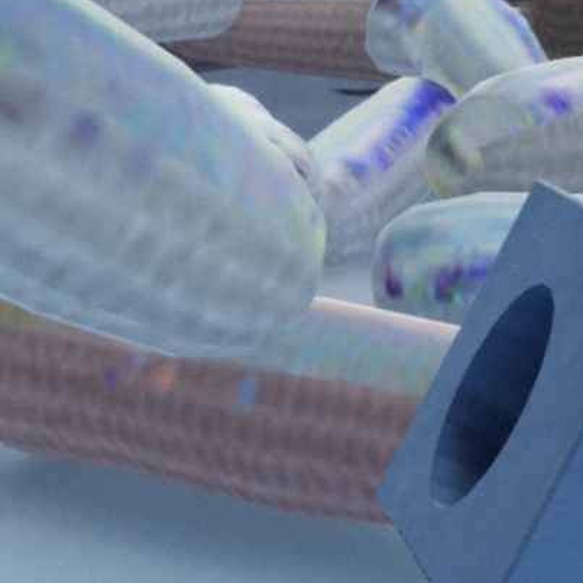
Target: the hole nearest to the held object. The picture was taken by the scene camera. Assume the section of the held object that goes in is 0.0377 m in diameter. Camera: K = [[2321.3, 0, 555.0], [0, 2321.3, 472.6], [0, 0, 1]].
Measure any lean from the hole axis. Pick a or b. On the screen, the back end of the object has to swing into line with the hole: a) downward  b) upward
a

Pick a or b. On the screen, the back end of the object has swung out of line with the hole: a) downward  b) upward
b

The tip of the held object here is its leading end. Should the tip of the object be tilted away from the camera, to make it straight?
No

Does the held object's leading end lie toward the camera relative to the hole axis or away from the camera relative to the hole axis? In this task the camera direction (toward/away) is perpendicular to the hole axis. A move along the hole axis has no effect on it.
Away

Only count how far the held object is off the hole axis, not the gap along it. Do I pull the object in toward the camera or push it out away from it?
Pull it in toward the camera, 2.0 mm.
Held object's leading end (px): x=300, y=296
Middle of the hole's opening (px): x=490, y=395
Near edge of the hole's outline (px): x=522, y=411
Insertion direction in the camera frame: [0.86, 0.41, 0.32]
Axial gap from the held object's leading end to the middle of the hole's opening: 33.6 mm
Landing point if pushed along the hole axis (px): x=489, y=388
